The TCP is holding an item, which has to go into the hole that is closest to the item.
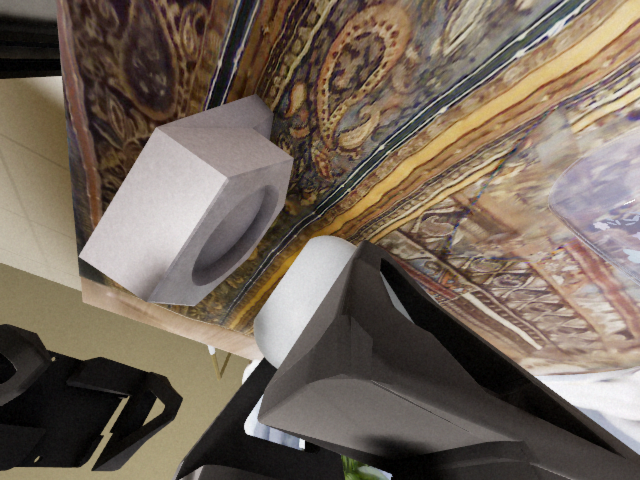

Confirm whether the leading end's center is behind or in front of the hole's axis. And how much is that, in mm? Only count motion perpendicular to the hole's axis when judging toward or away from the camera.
8 mm in front
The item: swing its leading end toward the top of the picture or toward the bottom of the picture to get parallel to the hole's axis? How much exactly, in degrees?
0.9° up
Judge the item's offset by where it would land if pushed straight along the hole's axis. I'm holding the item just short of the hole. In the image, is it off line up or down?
down
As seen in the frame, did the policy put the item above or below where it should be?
Below
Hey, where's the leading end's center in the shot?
(283, 277)
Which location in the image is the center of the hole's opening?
(242, 235)
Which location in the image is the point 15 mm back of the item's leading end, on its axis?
(307, 293)
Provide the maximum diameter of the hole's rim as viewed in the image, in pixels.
128
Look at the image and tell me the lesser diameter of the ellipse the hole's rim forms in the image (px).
40
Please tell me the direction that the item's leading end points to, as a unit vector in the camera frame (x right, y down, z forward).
[-0.82, -0.57, -0.04]
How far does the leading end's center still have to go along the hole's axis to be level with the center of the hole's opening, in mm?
32 mm
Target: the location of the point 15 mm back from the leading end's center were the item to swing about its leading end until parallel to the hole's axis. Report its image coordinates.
(307, 293)
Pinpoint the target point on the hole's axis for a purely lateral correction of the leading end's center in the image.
(290, 268)
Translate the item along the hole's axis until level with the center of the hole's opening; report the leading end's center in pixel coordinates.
(232, 241)
